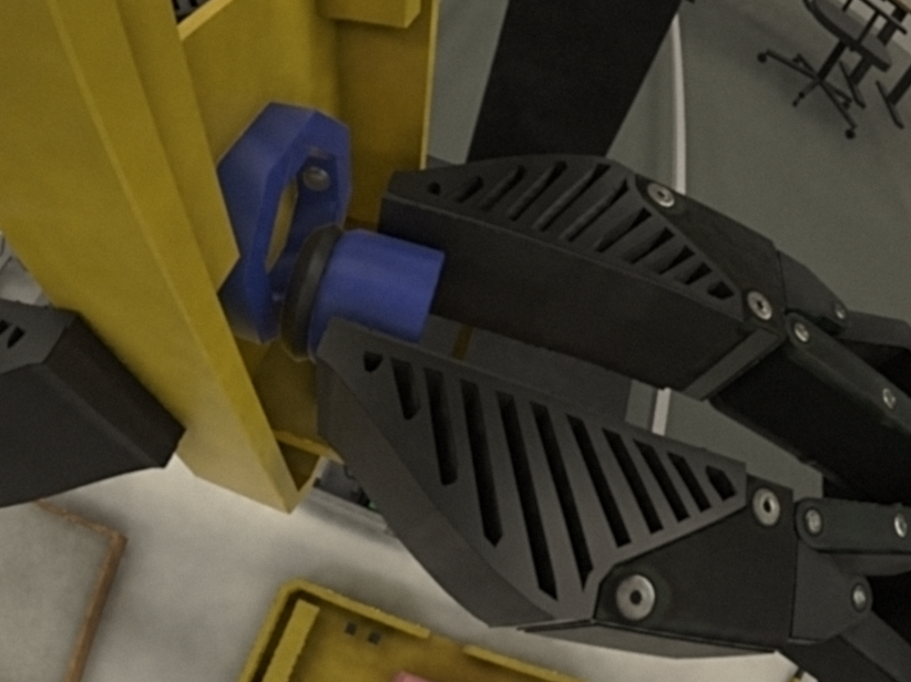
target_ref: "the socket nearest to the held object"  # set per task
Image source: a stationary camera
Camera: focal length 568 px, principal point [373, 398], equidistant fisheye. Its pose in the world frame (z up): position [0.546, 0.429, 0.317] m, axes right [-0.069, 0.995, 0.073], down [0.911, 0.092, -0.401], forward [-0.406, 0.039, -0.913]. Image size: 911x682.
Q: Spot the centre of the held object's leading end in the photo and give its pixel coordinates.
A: [301, 288]

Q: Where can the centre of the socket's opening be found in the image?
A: [306, 230]

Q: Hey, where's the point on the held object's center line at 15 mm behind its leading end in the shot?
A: [395, 314]

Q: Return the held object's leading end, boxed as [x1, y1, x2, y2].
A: [276, 222, 323, 352]

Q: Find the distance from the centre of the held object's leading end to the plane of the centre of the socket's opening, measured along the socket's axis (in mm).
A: 2.5 mm

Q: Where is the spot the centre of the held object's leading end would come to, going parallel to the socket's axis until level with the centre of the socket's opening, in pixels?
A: [287, 283]

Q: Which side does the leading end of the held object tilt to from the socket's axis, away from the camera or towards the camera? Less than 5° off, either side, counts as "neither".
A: towards

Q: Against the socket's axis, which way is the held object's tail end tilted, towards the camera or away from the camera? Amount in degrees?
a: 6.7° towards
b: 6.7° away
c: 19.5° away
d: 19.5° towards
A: b

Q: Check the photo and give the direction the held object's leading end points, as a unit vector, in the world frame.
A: [-0.22, -0.98, 0.01]

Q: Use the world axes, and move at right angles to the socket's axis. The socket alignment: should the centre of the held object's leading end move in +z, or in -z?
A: +z

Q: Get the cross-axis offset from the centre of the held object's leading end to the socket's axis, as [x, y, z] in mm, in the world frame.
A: [-8.0, 2.0, 3.9]
